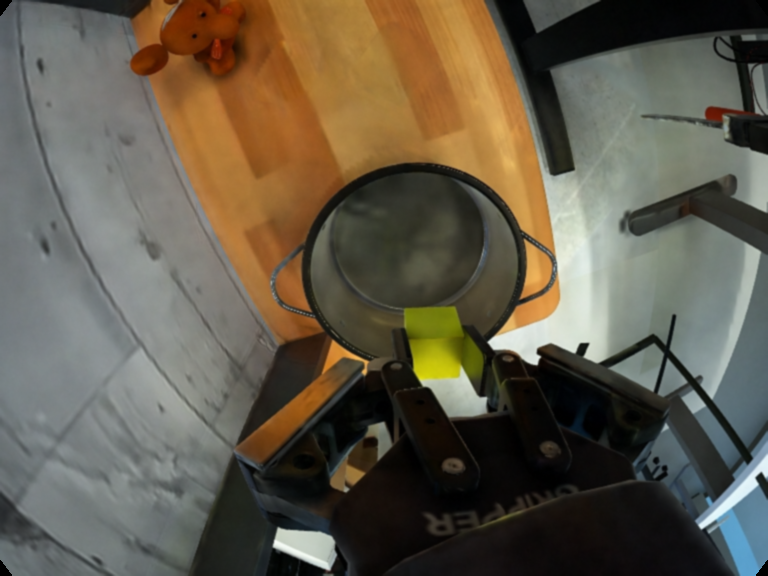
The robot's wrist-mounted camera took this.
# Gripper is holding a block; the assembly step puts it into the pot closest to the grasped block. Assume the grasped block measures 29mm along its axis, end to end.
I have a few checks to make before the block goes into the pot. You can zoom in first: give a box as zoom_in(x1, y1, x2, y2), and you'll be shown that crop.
zoom_in(160, 80, 600, 520)
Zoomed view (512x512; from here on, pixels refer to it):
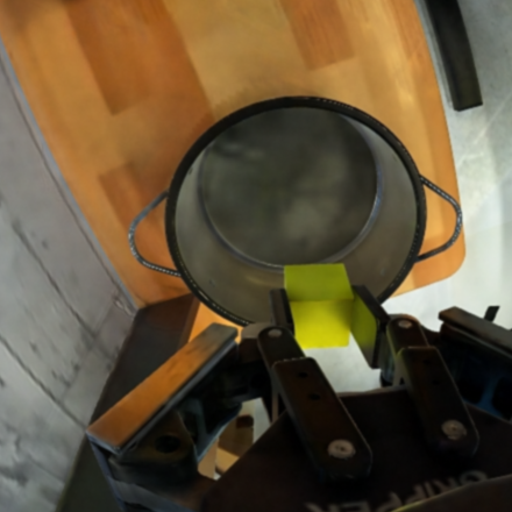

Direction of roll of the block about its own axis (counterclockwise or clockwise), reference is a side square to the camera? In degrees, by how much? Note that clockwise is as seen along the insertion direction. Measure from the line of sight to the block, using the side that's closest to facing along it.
Clockwise, 10°

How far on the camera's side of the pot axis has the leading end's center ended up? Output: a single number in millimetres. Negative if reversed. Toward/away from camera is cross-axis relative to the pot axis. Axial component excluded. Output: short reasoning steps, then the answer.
Leading end at (313, 287), pot at (298, 234)
Gap along the axis ≈ 2.9 mm
Pushed straight in, it lands at (312, 284)
Its miss has a component of 51.5 px away from the camera
Scale that way ≈ 1.73 px/mm
Offset = 51.5 / 1.73 = 29.8 mm
=> -29.8

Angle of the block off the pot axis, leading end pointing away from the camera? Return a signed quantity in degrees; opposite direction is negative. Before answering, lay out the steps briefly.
Leading end at (313, 287)
20 mm back along its center line: (317, 312)
If it were straight, that would be at (317, 312)
The difference has a component of 0.4 px away from the camera
At about 1.66 px/mm, that's 0.4 / 1.66 = 0.2 mm
Its rear end leans asin(0.2 / 20) = 1° that way, so its leading end points toward the camera
=> -1

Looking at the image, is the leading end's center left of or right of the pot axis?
Right

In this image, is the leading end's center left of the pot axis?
No
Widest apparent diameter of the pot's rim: 245 px
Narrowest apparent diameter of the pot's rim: 221 px
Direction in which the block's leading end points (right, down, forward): [0.02, -0.48, 0.88]
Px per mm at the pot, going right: 2.1
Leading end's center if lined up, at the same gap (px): (299, 237)
